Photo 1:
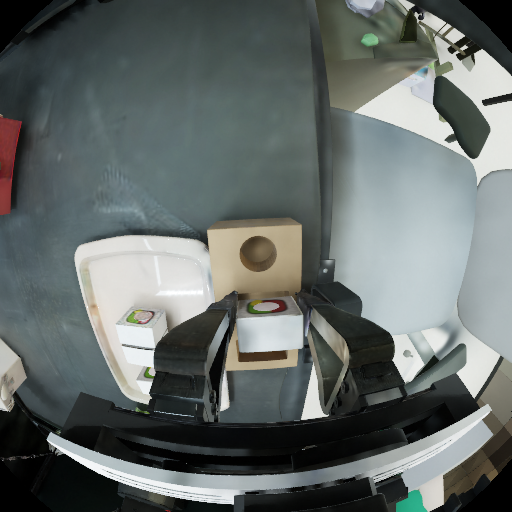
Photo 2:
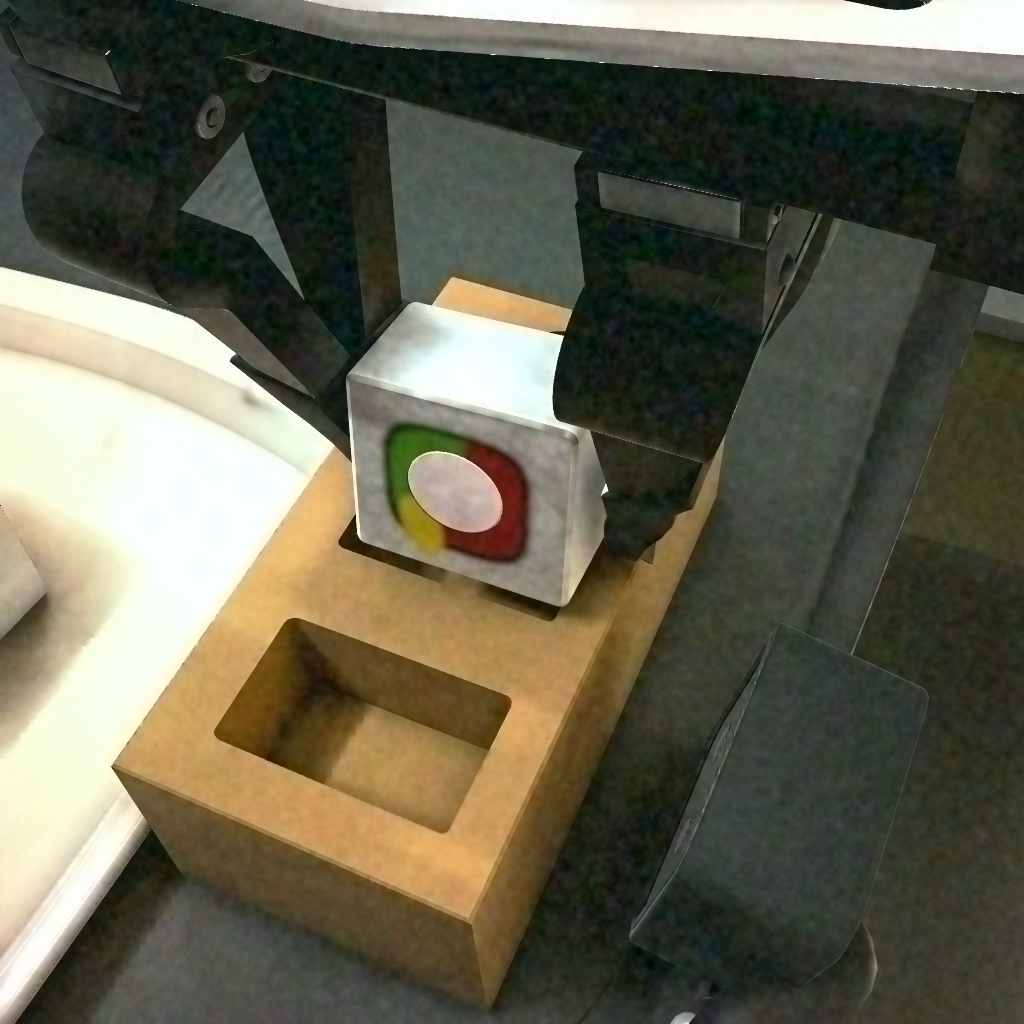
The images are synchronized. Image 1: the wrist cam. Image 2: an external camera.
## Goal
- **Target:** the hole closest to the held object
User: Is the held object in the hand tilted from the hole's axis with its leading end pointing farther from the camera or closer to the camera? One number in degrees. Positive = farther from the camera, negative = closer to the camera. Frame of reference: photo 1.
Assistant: 9

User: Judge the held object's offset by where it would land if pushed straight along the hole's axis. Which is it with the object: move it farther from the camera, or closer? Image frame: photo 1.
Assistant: Move it closer to the camera, 2.3 mm.

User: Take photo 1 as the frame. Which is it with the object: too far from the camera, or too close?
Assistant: Too far from the camera, 2.3 mm.

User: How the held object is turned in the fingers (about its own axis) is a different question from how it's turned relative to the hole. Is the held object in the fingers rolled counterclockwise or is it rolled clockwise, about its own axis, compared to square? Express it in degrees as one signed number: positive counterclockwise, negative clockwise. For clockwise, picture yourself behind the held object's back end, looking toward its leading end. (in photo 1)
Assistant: 4

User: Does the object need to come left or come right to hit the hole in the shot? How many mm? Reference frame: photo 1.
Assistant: Left, 3.4 mm

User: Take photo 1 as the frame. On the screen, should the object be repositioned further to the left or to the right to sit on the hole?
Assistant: It should be repositioned further to the left.

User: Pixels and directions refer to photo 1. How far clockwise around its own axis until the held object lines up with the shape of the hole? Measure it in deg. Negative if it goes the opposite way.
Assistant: 1
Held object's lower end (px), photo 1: [266, 311]
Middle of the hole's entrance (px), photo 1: [260, 307]
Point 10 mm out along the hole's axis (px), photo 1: [261, 315]
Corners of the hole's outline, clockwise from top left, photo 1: [230, 293], [289, 290], [288, 320], [233, 323]
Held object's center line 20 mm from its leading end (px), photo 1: [268, 323]
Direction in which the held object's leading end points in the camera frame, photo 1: [-0.02, -0.12, 0.99]
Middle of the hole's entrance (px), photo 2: [471, 529]
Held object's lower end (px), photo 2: [484, 534]
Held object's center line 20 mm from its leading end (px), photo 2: [485, 444]
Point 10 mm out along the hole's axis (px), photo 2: [467, 492]
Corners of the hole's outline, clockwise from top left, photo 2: [399, 446], [607, 513], [552, 623], [334, 545]
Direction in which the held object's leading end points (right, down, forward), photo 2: [-0.02, 0.72, 0.69]
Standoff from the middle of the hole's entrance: 2.8 mm
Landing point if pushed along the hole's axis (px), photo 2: [485, 544]
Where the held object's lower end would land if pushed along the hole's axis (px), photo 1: [265, 309]

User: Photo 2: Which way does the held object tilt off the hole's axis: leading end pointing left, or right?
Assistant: Left

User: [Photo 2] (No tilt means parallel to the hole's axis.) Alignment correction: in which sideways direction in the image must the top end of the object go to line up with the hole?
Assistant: Left
